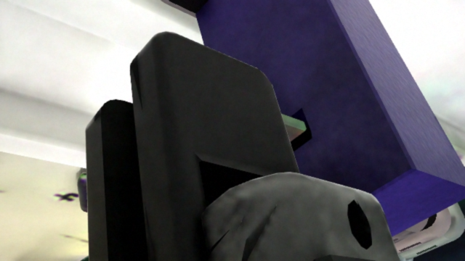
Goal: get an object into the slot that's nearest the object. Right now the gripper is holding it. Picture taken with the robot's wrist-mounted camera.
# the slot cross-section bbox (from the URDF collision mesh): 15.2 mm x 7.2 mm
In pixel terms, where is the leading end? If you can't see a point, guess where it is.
(286, 140)

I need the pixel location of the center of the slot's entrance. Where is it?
(280, 142)

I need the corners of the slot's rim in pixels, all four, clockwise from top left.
(251, 148), (301, 107), (313, 137), (259, 176)

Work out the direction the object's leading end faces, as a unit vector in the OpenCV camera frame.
[0.74, 0.22, 0.63]

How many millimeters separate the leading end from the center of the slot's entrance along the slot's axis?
5.0 mm

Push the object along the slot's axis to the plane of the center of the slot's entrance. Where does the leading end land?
(303, 146)

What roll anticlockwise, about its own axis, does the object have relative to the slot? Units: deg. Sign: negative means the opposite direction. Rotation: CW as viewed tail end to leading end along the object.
-1.1

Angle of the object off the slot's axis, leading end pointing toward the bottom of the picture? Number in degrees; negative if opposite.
-0.3

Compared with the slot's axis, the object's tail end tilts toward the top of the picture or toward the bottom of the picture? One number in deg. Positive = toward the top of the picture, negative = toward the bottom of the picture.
-0.3

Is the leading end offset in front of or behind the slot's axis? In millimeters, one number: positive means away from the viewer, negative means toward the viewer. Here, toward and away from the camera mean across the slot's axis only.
-6.1

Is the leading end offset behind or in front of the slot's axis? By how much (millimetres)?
In front, 6.1 mm
